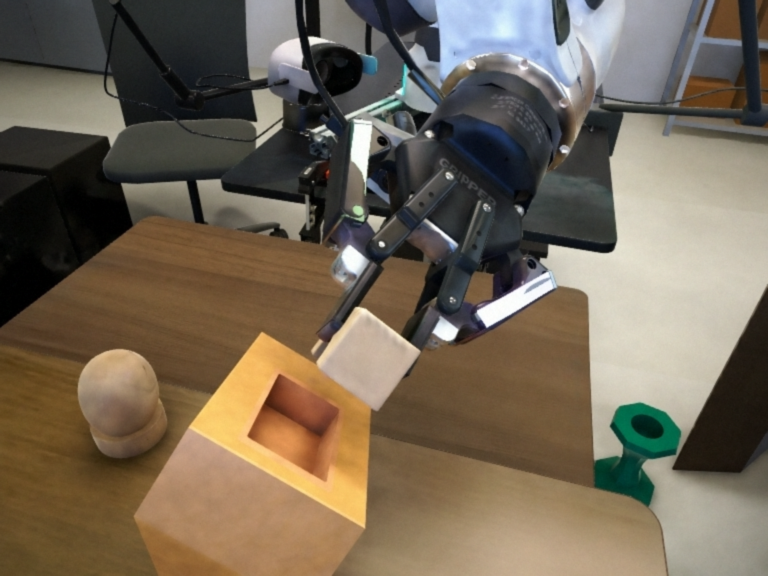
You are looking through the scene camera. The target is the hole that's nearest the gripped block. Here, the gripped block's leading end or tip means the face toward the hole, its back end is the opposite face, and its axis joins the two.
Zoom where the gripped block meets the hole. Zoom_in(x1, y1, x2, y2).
zoom_in(140, 300, 400, 560)
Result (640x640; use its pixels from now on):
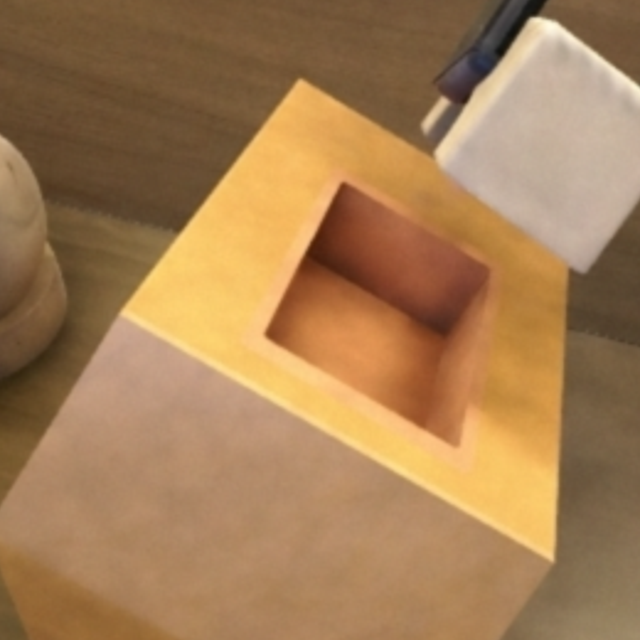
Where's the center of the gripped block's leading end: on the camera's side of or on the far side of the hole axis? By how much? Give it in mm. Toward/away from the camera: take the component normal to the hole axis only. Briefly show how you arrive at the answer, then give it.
Leading end at (492, 193), hole at (393, 297)
Gap along the axis ≈ 21.7 mm
Pushed straight in, it lands at (428, 289)
Its miss has a component of 26.6 px away from the camera
Scale that way ≈ 2.46 px/mm
Offset = 26.6 / 2.46 = 10.8 mm
Answer: far side, 10.8 mm
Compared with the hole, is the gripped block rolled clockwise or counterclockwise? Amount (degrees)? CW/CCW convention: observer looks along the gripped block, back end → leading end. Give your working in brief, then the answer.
Across its leading end, its midline runs from (426, 144) to (556, 240)
Matched to the hole, that would run from (426, 144) to (556, 241)
So it's rolled about 1° counterclockwise
Answer: counterclockwise, 1°
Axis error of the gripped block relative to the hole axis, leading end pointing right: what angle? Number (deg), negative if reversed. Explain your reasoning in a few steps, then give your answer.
Leading end at (492, 193)
20 mm back along its center line: (559, 102)
If it were straight, that would be at (552, 102)
The difference has a component of 6.9 px right
At about 5.65 px/mm, that's 6.9 / 5.65 = 1.2 mm
Its back end leans asin(1.2 / 20) = 3° that way, so its leading end points left
Answer: -3
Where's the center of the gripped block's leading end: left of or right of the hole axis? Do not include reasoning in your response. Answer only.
right
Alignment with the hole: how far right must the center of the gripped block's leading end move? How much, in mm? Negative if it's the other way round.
-4.3
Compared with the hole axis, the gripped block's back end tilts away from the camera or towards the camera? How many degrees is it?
away, 16°
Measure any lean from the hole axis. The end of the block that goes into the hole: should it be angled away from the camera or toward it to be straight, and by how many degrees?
Away from the camera, 16°
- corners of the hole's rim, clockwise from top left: (342, 180), (491, 269), (459, 450), (261, 336)
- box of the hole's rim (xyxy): [261, 180, 491, 450]
